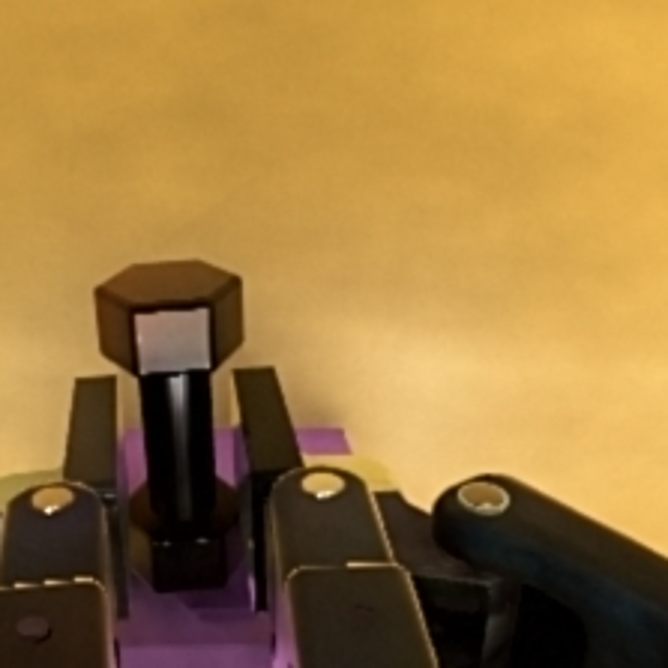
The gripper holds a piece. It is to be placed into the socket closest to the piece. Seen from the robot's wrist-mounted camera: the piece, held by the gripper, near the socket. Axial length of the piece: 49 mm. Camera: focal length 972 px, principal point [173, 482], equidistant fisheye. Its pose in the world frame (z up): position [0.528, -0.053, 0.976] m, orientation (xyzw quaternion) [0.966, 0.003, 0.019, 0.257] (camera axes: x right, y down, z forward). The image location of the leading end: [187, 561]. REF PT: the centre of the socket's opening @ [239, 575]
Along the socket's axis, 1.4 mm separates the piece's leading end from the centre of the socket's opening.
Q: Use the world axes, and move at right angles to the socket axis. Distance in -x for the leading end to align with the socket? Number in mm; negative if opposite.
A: -9
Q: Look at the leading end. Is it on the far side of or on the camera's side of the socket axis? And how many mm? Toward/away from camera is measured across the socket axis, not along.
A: Far side, 1 mm
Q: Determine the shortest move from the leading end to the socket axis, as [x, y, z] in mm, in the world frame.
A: [8.6, 0.0, 2.2]
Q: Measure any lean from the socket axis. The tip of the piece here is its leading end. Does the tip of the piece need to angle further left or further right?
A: Further left
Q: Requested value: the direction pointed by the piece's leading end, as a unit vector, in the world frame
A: [0.08, -1.00, -0.03]
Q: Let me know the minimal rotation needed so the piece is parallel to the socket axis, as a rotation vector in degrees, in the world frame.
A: [-2, 0, -4]
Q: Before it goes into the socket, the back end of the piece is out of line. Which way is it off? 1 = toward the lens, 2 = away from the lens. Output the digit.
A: 1
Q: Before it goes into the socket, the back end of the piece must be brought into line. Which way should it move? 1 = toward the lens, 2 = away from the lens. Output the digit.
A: 2
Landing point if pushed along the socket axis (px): [187, 568]
